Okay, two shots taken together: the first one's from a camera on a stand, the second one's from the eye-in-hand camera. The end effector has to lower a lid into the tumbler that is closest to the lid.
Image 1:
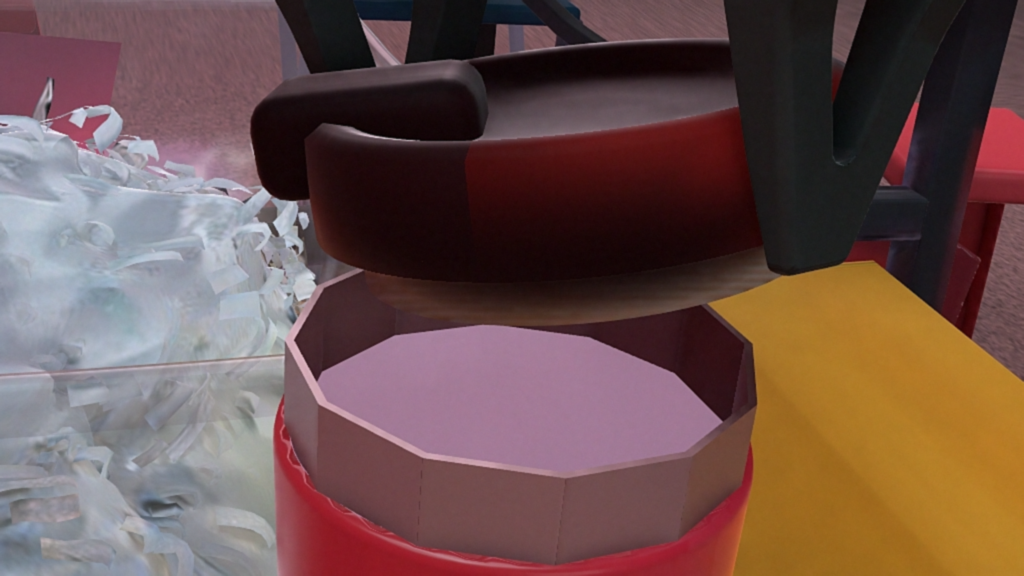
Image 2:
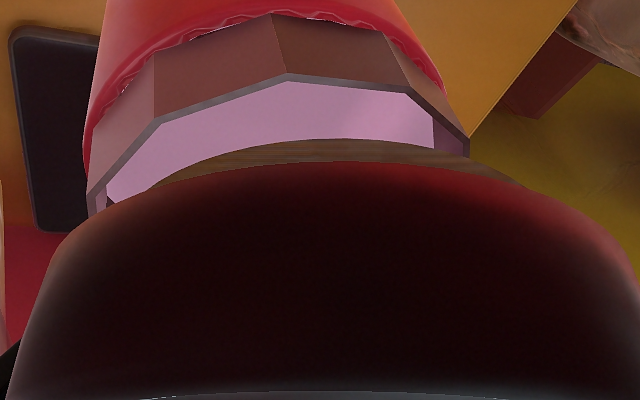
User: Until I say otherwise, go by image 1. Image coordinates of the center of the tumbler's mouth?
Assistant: (525, 343)

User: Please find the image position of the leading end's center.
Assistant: (591, 248)

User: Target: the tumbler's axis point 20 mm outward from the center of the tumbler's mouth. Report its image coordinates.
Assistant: (536, 232)

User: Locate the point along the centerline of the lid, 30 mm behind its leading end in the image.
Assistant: (571, 62)

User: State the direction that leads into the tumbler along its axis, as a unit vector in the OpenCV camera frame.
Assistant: [-0.09, 0.89, 0.45]

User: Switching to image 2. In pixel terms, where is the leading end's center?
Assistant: (334, 278)

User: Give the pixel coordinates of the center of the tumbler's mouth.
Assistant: (292, 228)

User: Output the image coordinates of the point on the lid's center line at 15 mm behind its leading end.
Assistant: (333, 367)

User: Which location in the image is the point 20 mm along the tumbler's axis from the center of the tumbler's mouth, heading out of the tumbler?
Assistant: (313, 317)

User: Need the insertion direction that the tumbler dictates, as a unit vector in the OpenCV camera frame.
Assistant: [-0.22, -0.77, 0.60]

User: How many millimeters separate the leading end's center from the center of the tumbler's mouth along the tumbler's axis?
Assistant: 17 mm

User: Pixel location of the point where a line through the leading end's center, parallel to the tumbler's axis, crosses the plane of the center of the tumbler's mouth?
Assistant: (313, 201)

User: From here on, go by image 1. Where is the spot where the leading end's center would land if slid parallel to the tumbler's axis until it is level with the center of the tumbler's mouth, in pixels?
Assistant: (579, 342)

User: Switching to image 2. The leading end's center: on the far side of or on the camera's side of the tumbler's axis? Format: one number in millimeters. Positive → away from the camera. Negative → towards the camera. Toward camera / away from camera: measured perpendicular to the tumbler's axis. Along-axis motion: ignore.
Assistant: -7

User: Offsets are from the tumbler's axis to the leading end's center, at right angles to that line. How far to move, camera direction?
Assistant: 7 mm away from the camera.

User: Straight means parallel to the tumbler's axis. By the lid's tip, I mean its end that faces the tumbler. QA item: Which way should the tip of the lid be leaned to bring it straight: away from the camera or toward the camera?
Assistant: The tip should be leaned 2° away from the camera.

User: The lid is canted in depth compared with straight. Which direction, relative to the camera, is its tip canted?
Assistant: Toward the camera

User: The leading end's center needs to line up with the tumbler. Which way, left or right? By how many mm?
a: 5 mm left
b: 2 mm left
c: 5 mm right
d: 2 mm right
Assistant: a

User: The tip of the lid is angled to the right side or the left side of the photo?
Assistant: It is angled to the right side.

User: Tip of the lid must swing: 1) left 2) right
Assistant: 1

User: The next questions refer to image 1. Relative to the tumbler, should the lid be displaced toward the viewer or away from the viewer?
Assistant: Toward the viewer
